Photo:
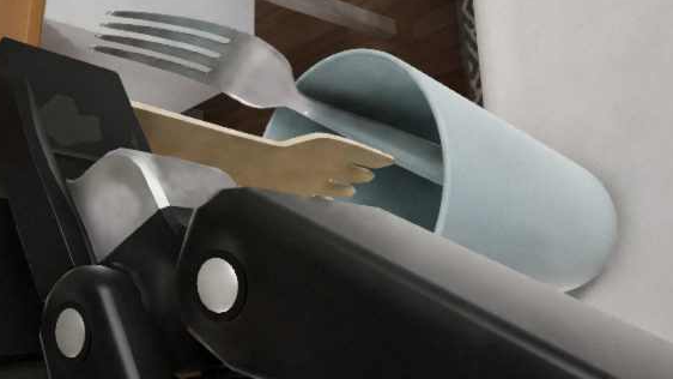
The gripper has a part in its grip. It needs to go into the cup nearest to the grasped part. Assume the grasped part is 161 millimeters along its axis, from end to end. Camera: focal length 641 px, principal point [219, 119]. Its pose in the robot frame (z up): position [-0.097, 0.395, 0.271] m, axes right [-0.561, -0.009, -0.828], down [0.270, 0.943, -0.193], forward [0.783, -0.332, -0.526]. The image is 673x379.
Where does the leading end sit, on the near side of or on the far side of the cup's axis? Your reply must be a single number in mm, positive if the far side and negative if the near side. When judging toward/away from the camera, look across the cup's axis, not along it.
-17.7
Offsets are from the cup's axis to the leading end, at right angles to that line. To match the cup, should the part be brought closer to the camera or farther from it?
Farther
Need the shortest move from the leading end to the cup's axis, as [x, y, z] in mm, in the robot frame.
[17.0, -4.9, 0.0]
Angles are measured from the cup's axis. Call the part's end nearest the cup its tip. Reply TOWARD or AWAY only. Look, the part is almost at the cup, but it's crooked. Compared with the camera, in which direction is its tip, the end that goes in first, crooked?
AWAY
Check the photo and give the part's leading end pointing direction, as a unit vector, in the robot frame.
[0.29, -0.10, -0.95]
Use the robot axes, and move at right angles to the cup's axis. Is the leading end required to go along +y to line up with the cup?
no
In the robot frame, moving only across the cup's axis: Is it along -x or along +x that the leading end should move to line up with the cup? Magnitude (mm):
17.0 mm +x
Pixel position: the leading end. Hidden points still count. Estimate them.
[361, 185]
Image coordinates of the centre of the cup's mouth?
[332, 182]
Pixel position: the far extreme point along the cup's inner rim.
[256, 167]
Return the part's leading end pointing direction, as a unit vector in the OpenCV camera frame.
[0.63, 0.17, 0.76]
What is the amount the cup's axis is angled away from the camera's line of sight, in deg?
47
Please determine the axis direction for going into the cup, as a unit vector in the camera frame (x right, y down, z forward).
[0.83, 0.19, 0.53]
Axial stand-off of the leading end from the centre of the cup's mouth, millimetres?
4.8 mm
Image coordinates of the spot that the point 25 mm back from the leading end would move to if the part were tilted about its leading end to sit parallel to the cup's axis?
[296, 172]
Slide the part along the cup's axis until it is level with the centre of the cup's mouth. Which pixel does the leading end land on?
[372, 187]
